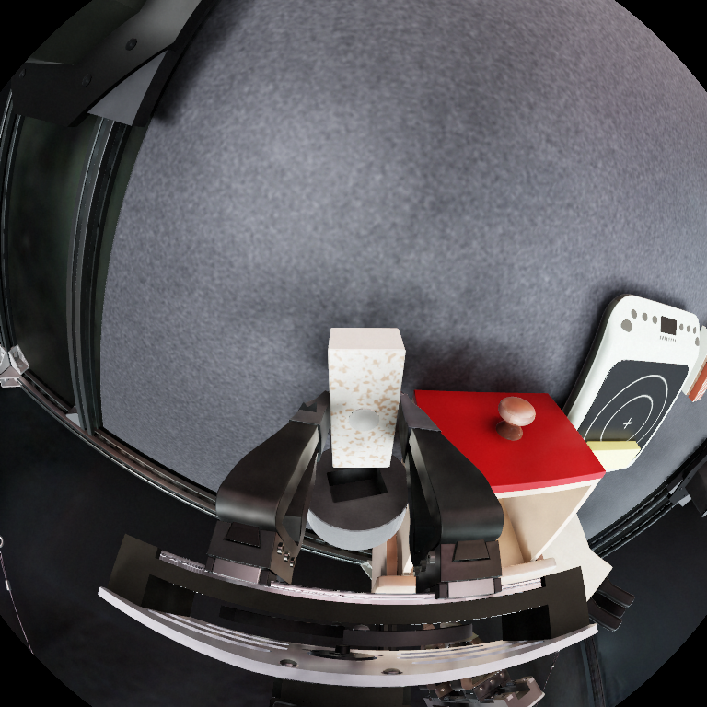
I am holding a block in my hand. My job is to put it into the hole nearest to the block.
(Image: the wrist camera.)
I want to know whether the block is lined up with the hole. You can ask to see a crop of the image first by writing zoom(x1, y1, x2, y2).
zoom(260, 300, 500, 540)
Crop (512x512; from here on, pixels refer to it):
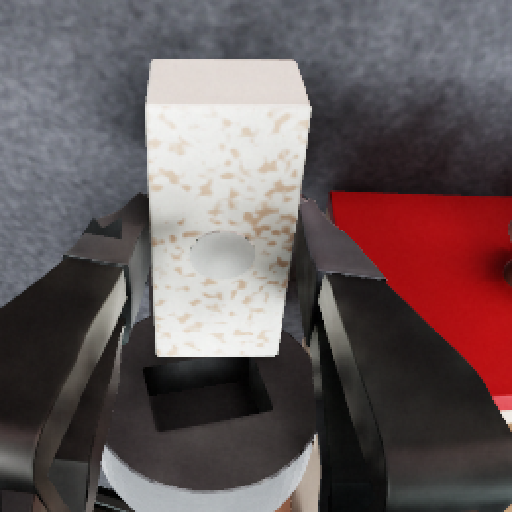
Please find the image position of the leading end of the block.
(215, 328)
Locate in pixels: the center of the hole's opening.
(206, 389)
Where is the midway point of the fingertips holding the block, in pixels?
(223, 196)
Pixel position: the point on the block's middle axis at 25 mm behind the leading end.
(219, 260)
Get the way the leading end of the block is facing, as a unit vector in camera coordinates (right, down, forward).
[-0.01, 0.86, 0.51]
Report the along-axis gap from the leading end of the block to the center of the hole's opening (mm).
24.8
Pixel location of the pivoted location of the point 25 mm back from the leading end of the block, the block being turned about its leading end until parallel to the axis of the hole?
(219, 261)
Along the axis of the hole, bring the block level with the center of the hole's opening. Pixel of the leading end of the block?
(212, 381)
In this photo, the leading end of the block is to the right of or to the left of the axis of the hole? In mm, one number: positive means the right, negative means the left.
+1.7
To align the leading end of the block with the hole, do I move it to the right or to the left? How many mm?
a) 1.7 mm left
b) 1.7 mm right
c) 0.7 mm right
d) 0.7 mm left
a
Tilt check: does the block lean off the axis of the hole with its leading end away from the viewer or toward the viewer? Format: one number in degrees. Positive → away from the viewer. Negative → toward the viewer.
-0.4
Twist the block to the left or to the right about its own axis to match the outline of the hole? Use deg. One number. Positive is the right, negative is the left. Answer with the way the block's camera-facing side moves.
+12.3
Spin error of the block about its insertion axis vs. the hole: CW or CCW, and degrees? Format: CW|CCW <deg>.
CW 12.3
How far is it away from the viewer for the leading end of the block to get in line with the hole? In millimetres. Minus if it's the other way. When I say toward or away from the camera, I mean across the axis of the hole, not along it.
-2.8
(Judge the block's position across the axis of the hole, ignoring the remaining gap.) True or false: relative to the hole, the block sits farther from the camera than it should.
True
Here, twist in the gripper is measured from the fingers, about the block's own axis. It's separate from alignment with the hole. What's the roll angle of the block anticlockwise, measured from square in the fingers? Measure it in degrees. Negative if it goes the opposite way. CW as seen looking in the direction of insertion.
+4.6
